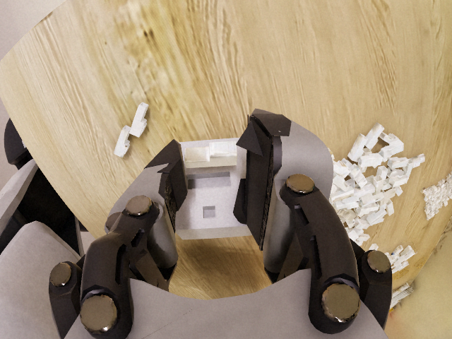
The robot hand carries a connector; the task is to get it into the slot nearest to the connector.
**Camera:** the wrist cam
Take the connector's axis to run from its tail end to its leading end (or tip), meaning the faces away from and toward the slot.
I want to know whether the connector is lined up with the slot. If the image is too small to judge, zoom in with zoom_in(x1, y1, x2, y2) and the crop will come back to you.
zoom_in(180, 120, 280, 220)
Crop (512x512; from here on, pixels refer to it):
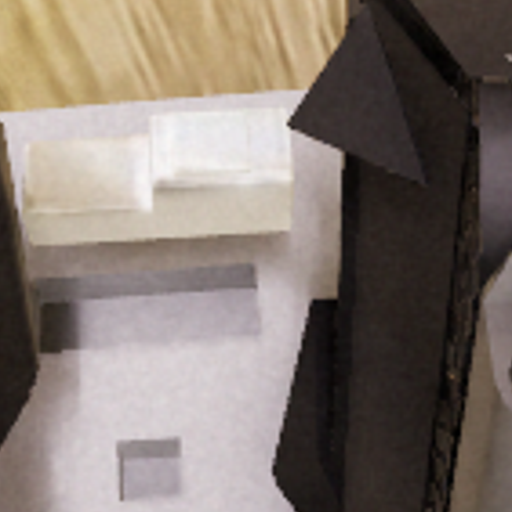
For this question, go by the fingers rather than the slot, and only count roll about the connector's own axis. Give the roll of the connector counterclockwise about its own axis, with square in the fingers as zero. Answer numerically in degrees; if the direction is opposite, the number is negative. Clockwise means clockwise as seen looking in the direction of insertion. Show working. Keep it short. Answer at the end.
Across its leading end, its midline runs from [32, 210] to [287, 195]
Square in the fingers, that would run from [32, 210] to [287, 194]
So it's rolled about 0°
Answer: 0
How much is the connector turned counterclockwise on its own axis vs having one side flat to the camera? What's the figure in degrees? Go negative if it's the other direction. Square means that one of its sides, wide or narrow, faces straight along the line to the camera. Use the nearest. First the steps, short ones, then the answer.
Across its leading end, its midline runs from [32, 210] to [287, 195]
Square to the camera, that would run from [32, 217] to [286, 188]
So it's rolled about 4° clockwise
Answer: -4
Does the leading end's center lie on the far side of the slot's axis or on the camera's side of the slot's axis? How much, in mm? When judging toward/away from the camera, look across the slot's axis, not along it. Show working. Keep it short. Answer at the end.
Leading end at [159, 202], slot at [143, 307]
Gap along the axis ≈ 21.4 mm
Pushed straight in, it lands at [175, 301]
Its miss has a component of 0.3 px away from the camera
Scale that way ≈ 7.55 px/mm
Offset = 0.3 / 7.55 = 0.0 mm
Answer: 0.0 mm
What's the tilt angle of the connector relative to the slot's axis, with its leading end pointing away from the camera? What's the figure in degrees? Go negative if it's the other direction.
0
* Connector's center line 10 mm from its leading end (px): [152, 144]
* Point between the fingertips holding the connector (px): [157, 174]
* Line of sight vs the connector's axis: 34 deg
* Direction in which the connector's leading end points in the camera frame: [0.01, 0.51, 0.86]
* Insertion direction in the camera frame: [0.03, 0.50, 0.86]
